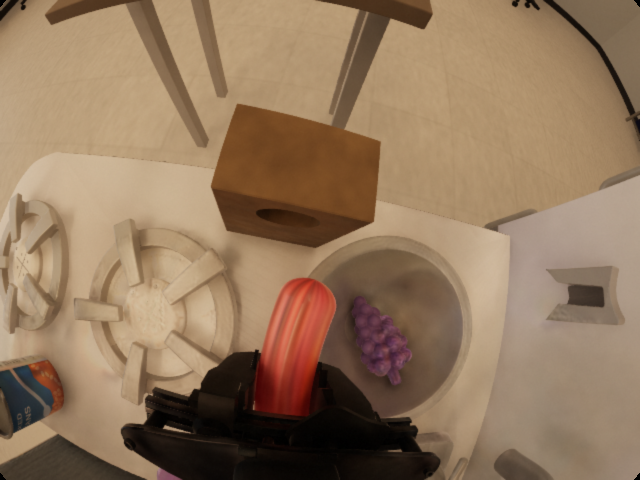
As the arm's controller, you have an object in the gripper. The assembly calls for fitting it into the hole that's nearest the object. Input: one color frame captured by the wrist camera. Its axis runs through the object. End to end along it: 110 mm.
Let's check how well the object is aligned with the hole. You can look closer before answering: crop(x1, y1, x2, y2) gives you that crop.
crop(150, 140, 460, 450)
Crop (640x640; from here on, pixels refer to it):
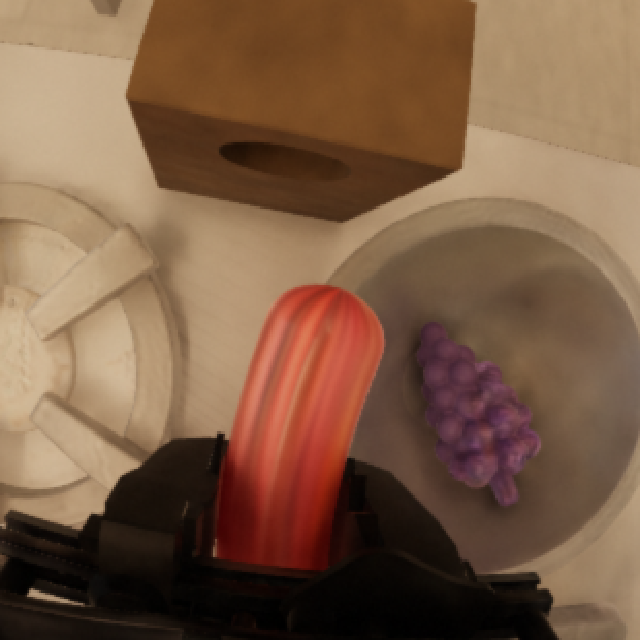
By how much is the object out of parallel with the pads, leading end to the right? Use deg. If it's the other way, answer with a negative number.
-1
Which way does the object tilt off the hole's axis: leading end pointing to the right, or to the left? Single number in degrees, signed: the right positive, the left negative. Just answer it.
-1
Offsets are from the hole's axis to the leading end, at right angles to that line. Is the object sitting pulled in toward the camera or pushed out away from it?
Pulled in toward the camera, 5.5 mm.
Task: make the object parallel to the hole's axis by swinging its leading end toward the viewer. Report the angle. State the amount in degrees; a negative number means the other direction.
-5
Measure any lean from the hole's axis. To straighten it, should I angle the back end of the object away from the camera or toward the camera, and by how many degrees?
Toward the camera, 5 degrees
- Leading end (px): x=326, y=284
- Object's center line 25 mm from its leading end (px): x=311, y=398
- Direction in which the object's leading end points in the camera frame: [0.14, -0.99, 0.10]
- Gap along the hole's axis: 26.1 mm
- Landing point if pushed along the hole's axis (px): x=345, y=166
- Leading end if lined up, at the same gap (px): x=264, y=275
